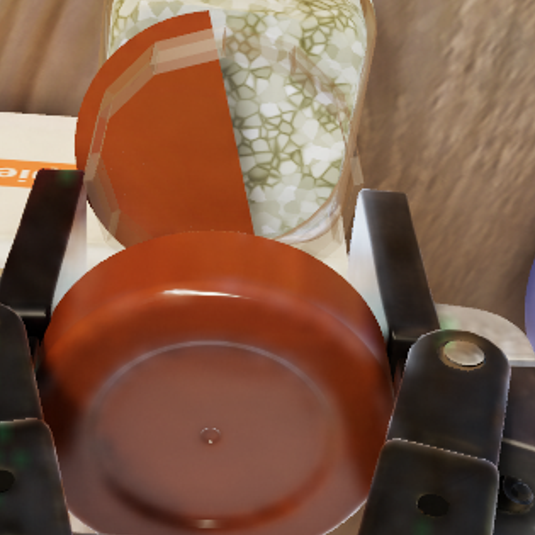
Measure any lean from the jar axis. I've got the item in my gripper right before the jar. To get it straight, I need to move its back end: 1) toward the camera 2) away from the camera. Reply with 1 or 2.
1
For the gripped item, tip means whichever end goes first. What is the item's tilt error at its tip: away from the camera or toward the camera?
The tip is off by 4° toward the camera.
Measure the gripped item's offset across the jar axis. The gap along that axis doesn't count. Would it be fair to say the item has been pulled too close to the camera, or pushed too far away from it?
pushed
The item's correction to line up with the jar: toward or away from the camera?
Toward
